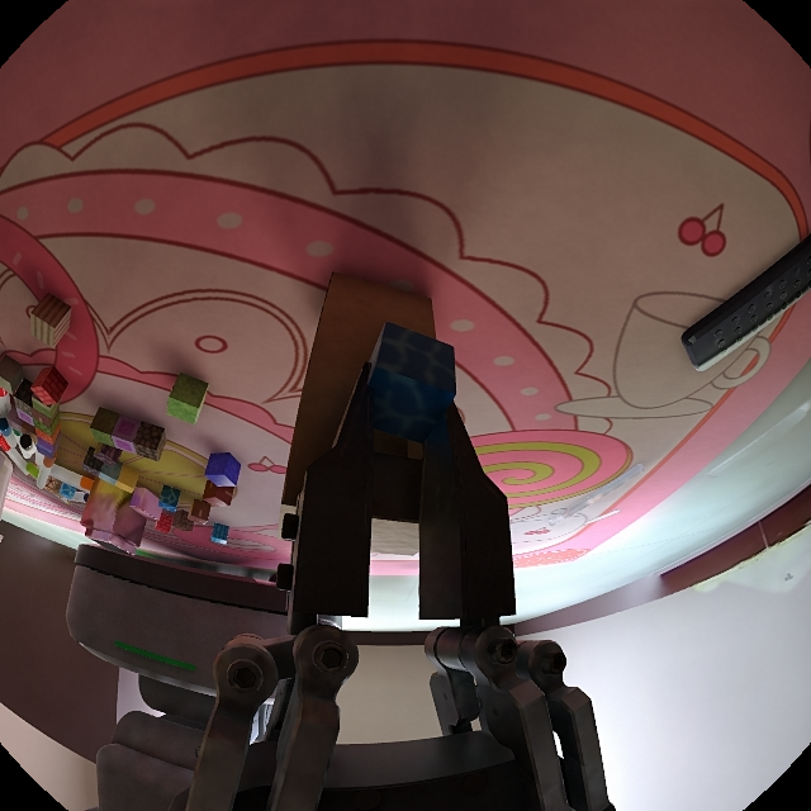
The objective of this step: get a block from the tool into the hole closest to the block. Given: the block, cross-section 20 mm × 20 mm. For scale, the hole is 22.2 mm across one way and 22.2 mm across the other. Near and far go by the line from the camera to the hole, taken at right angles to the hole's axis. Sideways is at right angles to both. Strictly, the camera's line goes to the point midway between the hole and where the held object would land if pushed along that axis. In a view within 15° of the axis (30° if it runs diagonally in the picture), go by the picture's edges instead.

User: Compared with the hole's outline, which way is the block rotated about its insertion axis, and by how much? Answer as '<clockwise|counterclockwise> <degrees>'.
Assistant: clockwise 7
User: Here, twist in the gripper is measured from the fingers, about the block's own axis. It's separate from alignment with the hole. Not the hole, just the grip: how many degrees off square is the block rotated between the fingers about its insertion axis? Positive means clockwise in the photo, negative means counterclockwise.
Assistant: 8°
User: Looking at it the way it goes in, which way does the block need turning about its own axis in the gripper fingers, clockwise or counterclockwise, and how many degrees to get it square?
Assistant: 8° counterclockwise
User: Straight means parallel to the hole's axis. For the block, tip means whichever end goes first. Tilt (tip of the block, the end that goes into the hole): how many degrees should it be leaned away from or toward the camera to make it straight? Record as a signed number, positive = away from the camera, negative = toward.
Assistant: 5°
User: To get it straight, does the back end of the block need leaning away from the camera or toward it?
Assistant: Toward the camera
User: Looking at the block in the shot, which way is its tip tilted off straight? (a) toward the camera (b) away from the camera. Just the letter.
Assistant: a
